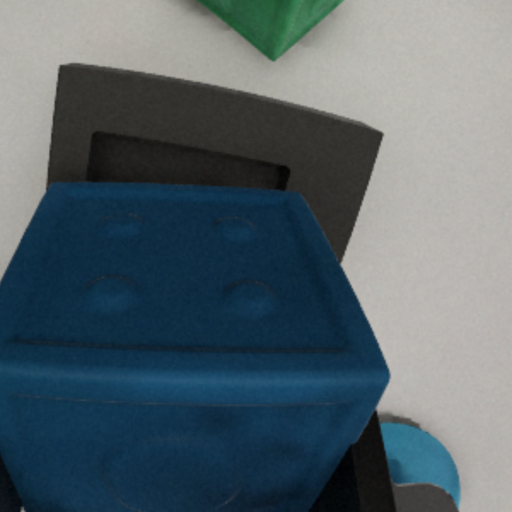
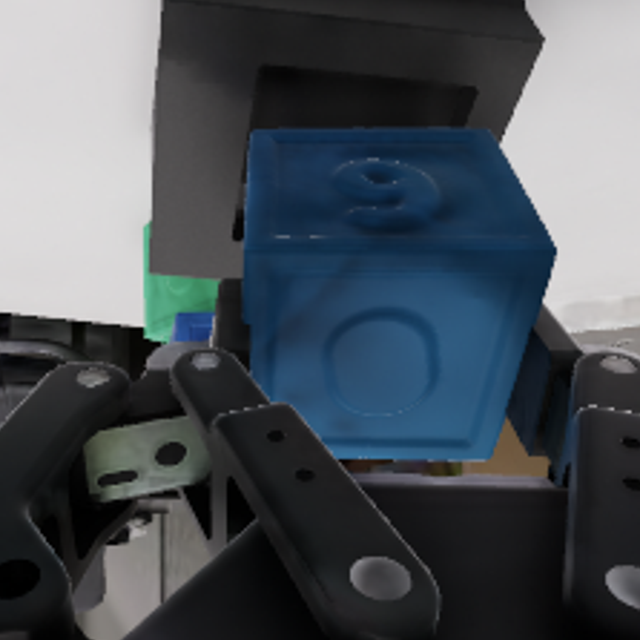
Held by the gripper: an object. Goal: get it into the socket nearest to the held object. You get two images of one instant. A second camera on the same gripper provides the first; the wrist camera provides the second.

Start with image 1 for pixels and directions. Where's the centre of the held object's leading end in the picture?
[170, 284]

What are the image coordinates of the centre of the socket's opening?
[174, 238]

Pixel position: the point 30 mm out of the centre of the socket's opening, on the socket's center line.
[172, 289]

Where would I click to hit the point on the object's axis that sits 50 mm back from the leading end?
[170, 468]

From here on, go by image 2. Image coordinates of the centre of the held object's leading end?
[357, 230]

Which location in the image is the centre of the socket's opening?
[344, 171]

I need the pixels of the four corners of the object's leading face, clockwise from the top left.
[248, 125], [491, 125], [448, 318], [247, 315]

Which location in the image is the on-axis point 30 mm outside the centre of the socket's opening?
[356, 238]

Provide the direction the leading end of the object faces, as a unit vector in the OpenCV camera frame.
[0.06, -0.64, 0.77]

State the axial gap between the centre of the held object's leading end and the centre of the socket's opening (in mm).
27.0 mm

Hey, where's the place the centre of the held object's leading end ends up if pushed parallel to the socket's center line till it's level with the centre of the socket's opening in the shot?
[346, 170]

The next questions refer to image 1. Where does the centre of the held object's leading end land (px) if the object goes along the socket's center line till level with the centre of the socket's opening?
[173, 239]

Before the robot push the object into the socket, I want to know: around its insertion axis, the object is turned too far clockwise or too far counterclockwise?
Too far counterclockwise

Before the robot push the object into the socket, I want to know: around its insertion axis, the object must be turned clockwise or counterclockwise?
Clockwise

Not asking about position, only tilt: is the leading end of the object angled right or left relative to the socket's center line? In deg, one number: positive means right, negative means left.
-2

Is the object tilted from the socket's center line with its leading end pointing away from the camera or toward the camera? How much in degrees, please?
toward, 8°

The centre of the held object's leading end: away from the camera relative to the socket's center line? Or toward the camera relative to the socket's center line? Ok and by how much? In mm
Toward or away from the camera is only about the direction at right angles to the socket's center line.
away, 0.3 mm
